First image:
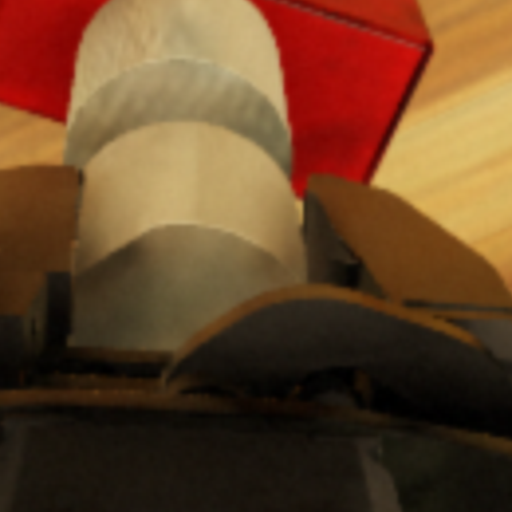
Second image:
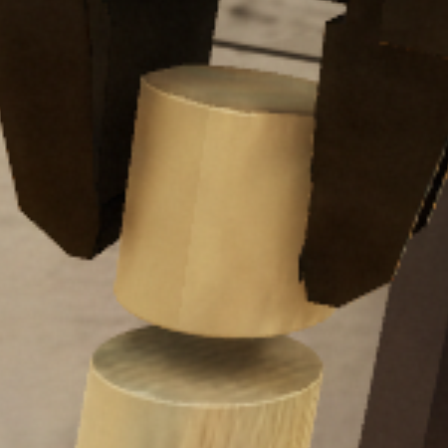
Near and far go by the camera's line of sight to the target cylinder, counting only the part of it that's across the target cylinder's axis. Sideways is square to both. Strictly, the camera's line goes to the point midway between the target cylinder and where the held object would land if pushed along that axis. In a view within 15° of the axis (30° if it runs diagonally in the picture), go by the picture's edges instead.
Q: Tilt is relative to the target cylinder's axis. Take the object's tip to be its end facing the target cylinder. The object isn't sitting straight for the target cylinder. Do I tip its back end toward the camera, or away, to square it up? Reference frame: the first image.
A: Away
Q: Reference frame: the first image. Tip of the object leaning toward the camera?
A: No
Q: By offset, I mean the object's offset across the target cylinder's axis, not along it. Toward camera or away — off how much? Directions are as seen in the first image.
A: 5.0 mm away from the camera.
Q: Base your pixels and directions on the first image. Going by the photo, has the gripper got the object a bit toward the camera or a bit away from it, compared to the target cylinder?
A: A bit away from the camera, 5.0 mm.
